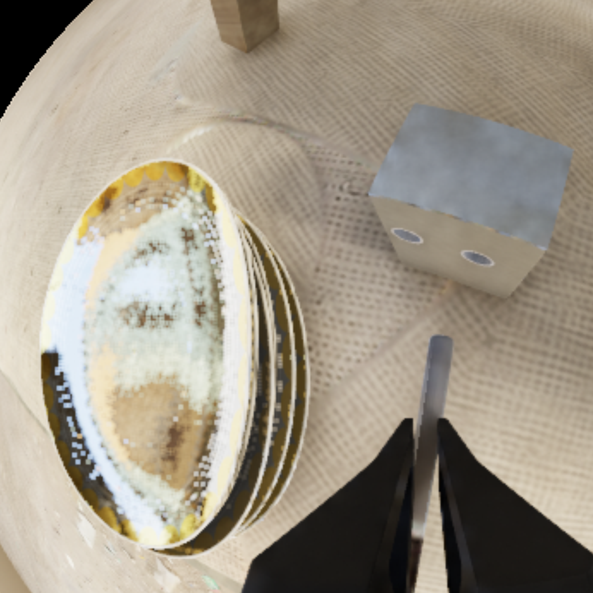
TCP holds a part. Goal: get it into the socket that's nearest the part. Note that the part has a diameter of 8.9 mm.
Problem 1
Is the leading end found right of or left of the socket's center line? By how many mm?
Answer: Left, 2.5 mm
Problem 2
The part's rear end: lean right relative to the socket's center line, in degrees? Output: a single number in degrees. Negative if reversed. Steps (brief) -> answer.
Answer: Leading end at (442, 336)
50 mm back along its center line: (421, 474)
If it were straight, that would be at (396, 464)
The difference has a component of 27.2 px right
At about 2.76 px/mm, that's 27.2 / 2.76 = 9.9 mm
Its rear end leans asin(9.9 / 50) = 11° that way, so its leading end points left
So: 11
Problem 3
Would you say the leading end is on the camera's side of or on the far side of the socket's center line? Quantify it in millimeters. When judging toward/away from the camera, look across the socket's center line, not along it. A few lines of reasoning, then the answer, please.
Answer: Leading end at (442, 336), socket at (477, 258)
Gap along the axis ≈ 34.2 mm
Pushed straight in, it lands at (473, 250)
Its miss has a component of 6.3 px towards the camera
Scale that way ≈ 0.84 px/mm
Offset = 6.3 / 0.84 = 7.5 mm
So: Camera's side, 7.5 mm
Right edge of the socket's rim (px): (491, 263)
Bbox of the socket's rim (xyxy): [463, 251, 491, 265]
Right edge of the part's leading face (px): (454, 338)
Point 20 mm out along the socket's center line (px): (460, 305)
